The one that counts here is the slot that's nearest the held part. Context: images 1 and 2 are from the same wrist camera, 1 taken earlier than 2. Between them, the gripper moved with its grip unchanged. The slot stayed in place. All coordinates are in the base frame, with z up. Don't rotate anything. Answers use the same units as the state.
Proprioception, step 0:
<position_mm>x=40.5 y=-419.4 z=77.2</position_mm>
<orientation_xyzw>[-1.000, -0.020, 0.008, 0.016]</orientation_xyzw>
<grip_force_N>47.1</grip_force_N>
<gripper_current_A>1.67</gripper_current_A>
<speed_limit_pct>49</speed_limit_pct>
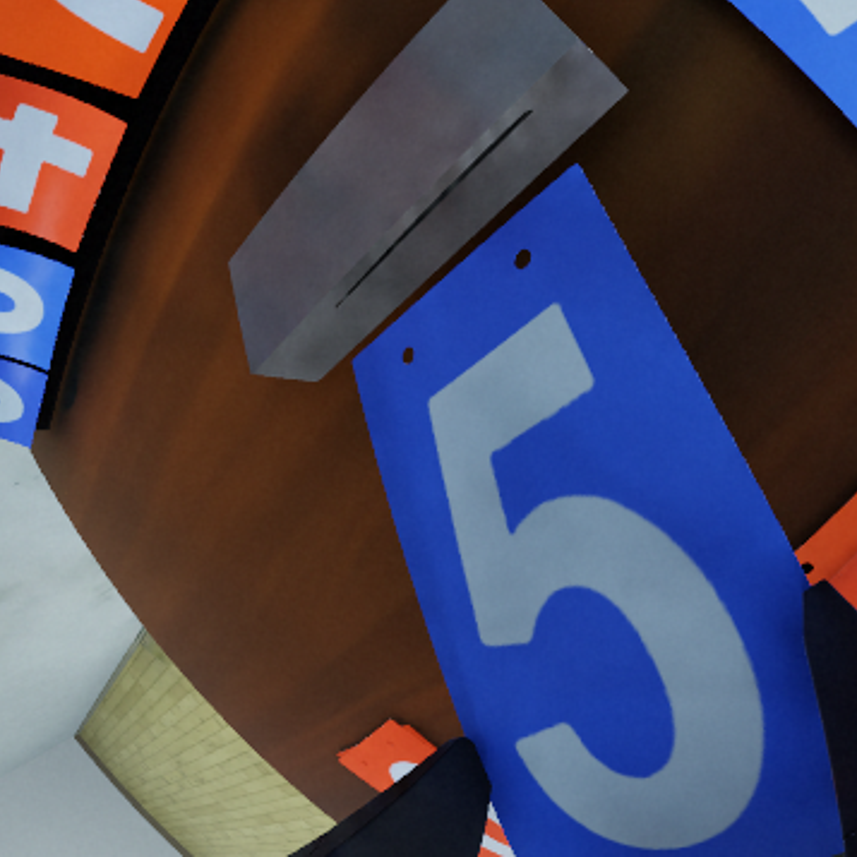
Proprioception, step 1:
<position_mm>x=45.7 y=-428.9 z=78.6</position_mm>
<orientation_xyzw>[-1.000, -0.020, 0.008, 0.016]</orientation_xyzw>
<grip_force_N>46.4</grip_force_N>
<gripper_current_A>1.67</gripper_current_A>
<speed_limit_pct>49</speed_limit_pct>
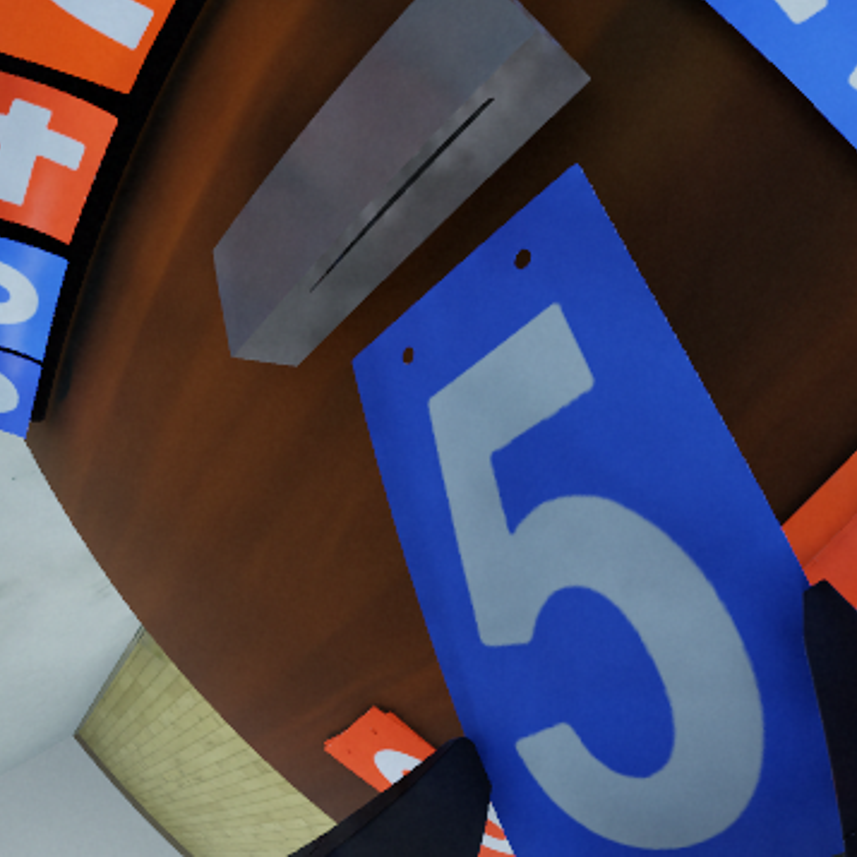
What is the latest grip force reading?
46.4 N
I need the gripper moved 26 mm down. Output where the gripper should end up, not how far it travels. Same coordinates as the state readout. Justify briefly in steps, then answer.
Now at x=45.7 y=-428.9 z=78.6
Move by x=0.0 y=0.0 z=-26.0
x: 45.7 + 0.0 = 45.7
y: -428.9 + 0.0 = -428.9
z: 78.6 - 26.0 = 52.6
So: x=45.7 y=-428.9 z=52.6
